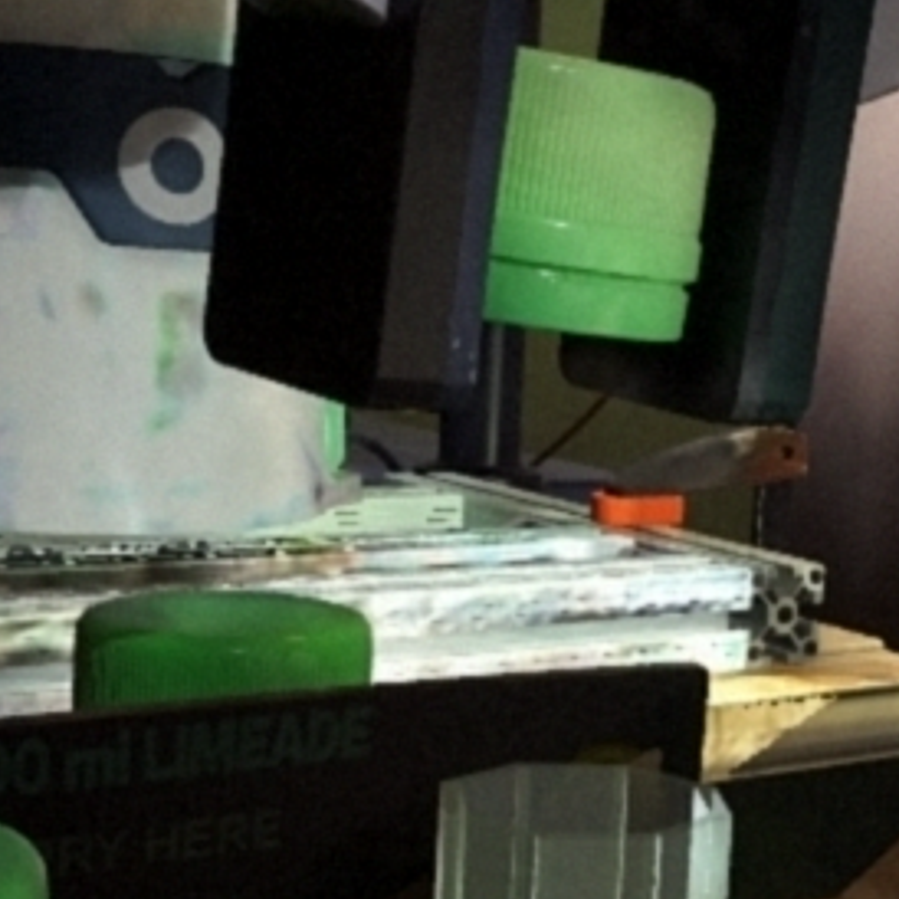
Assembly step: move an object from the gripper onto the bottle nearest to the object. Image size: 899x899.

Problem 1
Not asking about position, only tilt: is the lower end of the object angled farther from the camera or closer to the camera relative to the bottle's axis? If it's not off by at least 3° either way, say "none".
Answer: none

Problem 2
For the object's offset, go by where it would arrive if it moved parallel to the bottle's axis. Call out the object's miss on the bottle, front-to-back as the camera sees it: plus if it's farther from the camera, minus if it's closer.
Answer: +11.4 mm

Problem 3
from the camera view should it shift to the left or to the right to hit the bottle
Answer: to the right

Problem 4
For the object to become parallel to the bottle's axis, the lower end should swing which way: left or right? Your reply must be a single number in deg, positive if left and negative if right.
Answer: -4.8

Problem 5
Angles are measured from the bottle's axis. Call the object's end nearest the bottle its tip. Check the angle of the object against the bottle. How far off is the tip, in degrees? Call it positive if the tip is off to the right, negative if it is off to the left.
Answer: -4.8°

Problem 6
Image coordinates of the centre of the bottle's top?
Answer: [584, 798]

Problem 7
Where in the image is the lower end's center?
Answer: [507, 312]

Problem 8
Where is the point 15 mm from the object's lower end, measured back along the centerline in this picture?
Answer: [535, 99]

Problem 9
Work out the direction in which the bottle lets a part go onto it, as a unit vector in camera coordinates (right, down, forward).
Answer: [-0.08, 0.98, 0.17]

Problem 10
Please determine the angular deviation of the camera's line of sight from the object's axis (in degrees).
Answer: 86.3°

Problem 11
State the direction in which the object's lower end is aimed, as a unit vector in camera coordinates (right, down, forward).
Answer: [-0.16, 0.97, 0.17]

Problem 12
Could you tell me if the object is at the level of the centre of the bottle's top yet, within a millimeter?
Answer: No

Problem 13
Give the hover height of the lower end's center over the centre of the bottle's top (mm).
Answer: 32.6 mm

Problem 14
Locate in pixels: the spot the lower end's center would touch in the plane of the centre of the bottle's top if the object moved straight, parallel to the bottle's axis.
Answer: [486, 754]

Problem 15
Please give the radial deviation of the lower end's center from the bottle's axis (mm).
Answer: 13.5 mm
